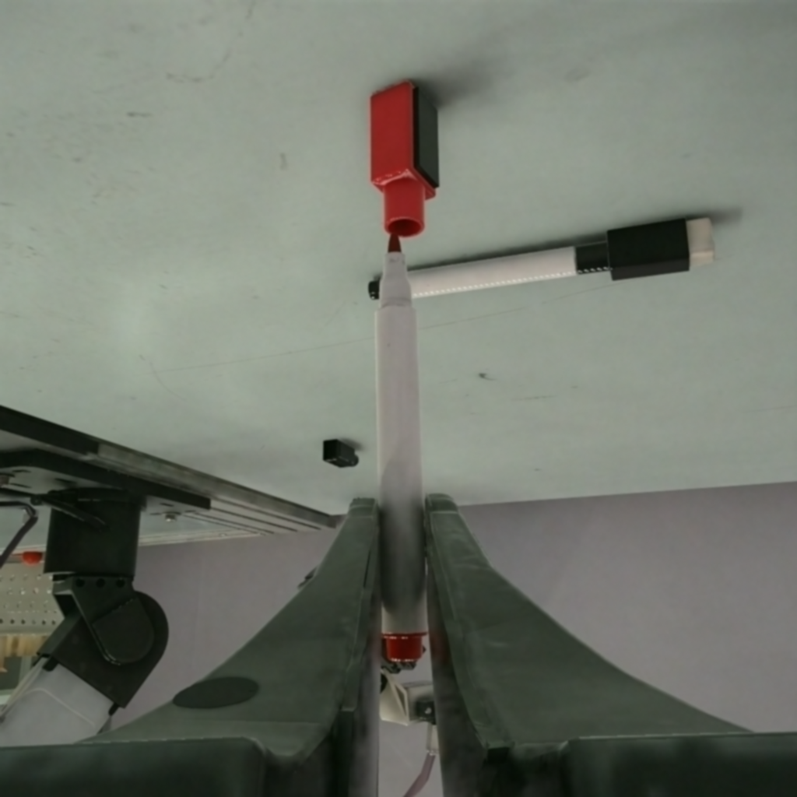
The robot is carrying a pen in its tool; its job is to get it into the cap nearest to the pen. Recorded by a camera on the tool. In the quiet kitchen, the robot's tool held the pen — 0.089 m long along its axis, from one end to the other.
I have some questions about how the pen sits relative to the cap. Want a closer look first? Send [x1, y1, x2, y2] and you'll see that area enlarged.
[290, 170, 500, 380]
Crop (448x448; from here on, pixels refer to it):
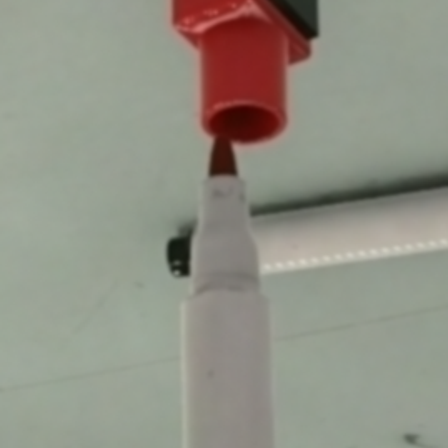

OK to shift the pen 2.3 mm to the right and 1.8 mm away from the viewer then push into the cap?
Not yet. Tilt the pen's back end 5 degrees toward the viewer, pivoting on its leading end. Then make that move, and guide it straight in.
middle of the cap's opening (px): (244, 123)
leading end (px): (222, 137)
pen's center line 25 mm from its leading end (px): (228, 368)
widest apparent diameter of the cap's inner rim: 71 px
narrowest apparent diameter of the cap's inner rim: 37 px
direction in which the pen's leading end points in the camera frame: [-0.03, -0.97, 0.22]
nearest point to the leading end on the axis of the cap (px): (244, 146)
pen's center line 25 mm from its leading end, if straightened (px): (224, 361)
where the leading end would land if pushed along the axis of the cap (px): (221, 114)
